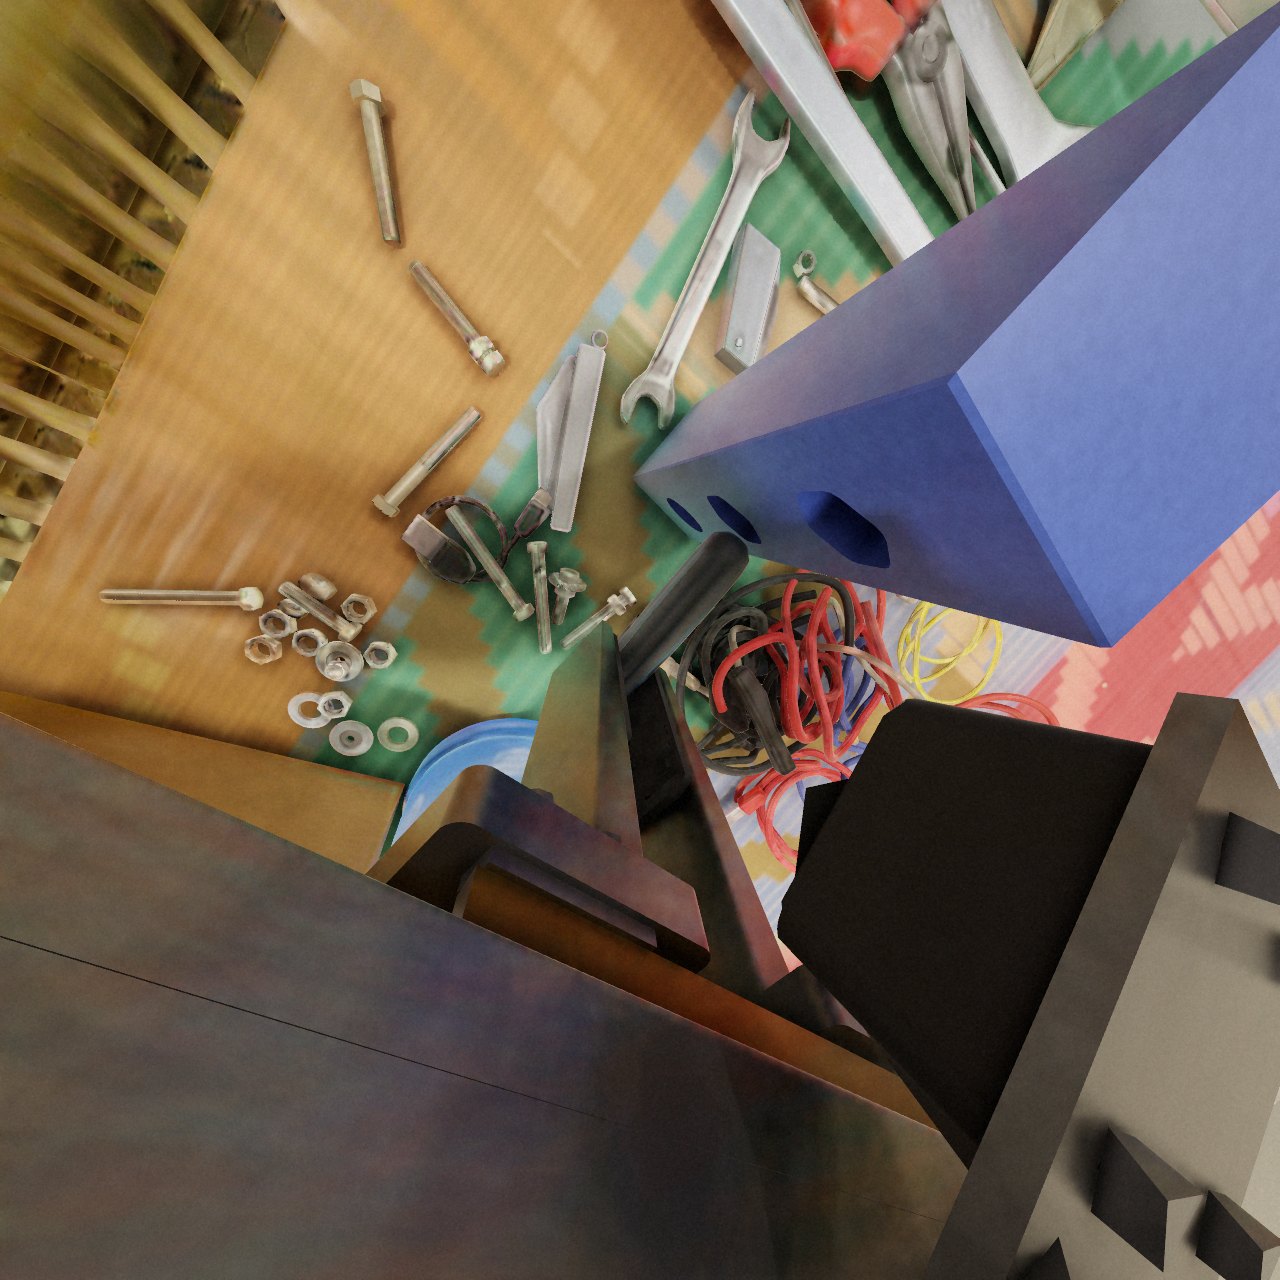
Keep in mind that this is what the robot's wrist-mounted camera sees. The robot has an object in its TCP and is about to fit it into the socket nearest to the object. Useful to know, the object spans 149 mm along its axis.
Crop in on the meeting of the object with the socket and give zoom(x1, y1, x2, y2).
zoom(580, 420, 860, 700)
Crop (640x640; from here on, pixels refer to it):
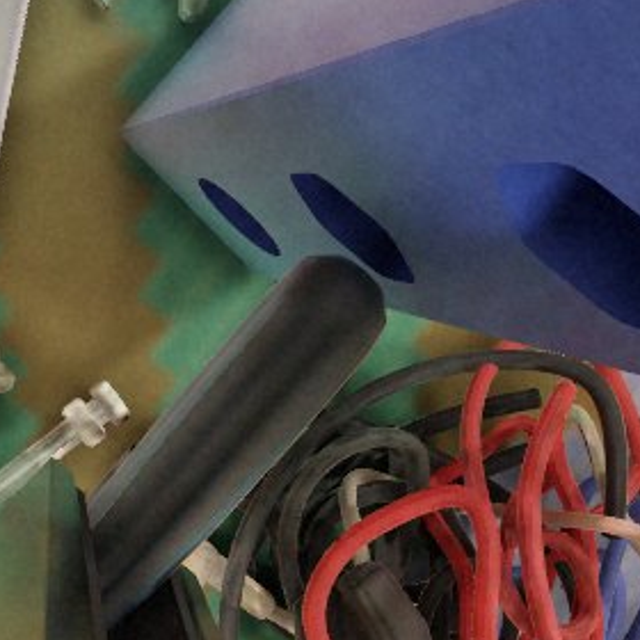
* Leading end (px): [361, 273]
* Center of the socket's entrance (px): [351, 228]
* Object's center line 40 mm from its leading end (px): [150, 517]
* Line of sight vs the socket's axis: 76°
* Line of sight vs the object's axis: 75°
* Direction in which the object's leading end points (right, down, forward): [0.65, -0.76, -0.06]
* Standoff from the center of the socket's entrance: 4.2 mm
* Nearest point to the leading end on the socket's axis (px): [328, 253]
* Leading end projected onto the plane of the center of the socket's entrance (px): [384, 247]
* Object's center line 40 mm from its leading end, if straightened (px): [143, 510]
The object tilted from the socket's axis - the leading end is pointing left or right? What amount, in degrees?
Left, 2°
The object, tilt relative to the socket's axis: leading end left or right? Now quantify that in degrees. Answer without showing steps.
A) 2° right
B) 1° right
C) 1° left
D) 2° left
D
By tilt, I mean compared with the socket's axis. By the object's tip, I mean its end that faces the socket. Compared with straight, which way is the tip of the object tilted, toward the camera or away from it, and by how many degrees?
Away from the camera, 2°
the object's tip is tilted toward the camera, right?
no
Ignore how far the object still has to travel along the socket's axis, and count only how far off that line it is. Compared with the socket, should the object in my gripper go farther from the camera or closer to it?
It should go farther from the camera.
